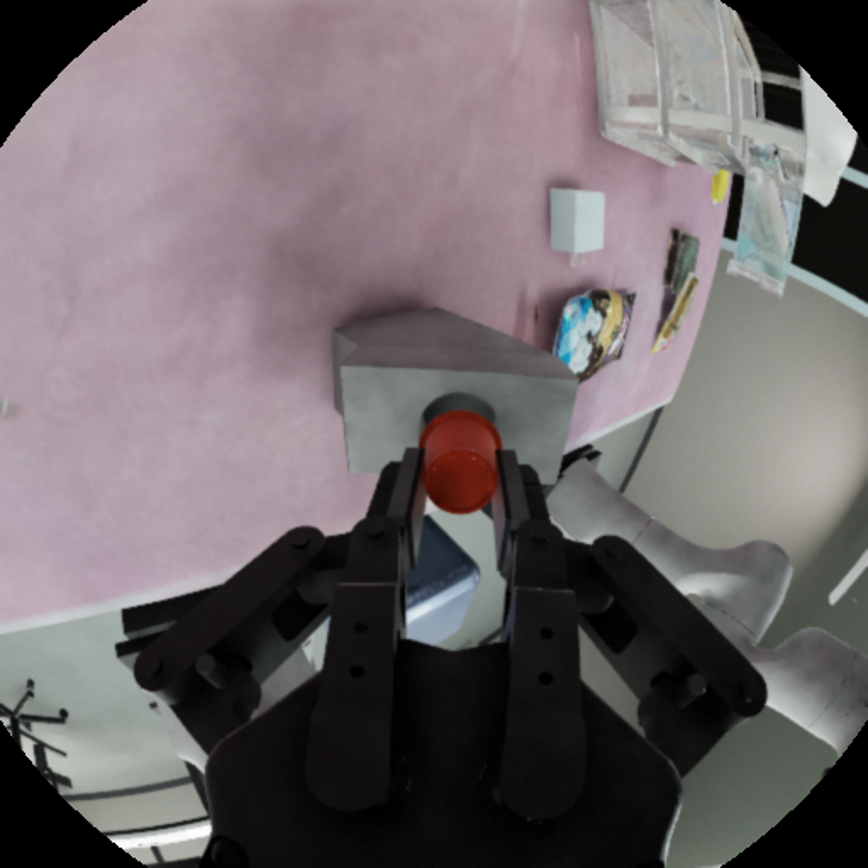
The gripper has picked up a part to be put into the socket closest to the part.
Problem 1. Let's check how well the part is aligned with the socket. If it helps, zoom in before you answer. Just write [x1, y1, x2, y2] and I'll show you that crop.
[370, 340, 550, 520]
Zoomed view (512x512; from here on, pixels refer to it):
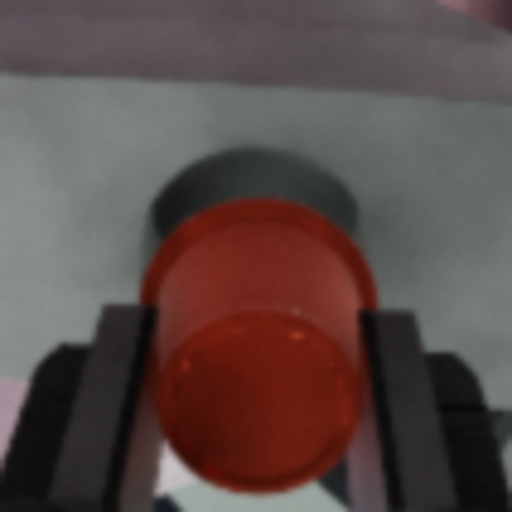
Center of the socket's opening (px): (254, 254)
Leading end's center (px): (258, 312)
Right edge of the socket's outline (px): (369, 254)
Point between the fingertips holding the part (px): (257, 401)
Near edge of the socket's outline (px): (254, 147)
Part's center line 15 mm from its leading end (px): (258, 357)
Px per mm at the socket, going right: 7.0
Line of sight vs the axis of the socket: 27°
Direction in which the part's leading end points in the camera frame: [0.07, -0.31, 0.95]
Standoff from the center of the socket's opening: 16 mm
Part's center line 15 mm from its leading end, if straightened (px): (258, 377)
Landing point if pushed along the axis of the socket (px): (258, 256)
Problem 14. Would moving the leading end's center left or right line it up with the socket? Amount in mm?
1 mm left
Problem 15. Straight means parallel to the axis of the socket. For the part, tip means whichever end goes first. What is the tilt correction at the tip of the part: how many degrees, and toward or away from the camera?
10° toward the camera
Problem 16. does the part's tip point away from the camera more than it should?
yes
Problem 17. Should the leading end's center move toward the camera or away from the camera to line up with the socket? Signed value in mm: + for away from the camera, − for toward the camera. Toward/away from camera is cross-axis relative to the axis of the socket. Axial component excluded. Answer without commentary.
0
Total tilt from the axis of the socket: 10°
